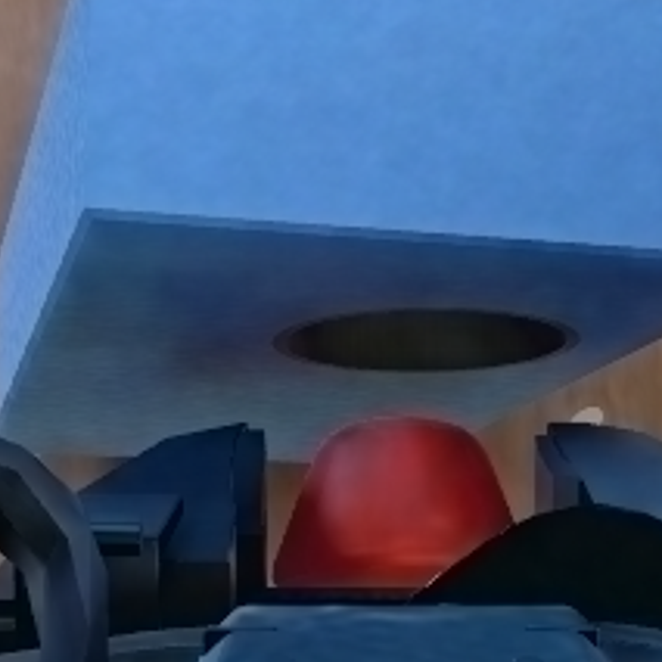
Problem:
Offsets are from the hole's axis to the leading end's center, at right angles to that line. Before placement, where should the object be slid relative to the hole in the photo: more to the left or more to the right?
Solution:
It should be slid more to the right.

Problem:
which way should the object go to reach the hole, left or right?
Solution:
right

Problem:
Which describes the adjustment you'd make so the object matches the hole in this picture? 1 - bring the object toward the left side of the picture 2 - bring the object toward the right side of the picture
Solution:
2

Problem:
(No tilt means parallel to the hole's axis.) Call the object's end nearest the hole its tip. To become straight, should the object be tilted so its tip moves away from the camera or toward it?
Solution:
It should be tilted so its tip moves toward the camera.

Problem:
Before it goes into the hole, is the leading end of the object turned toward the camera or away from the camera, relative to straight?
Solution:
away

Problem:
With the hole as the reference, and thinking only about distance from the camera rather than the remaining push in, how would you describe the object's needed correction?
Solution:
Closer to the camera
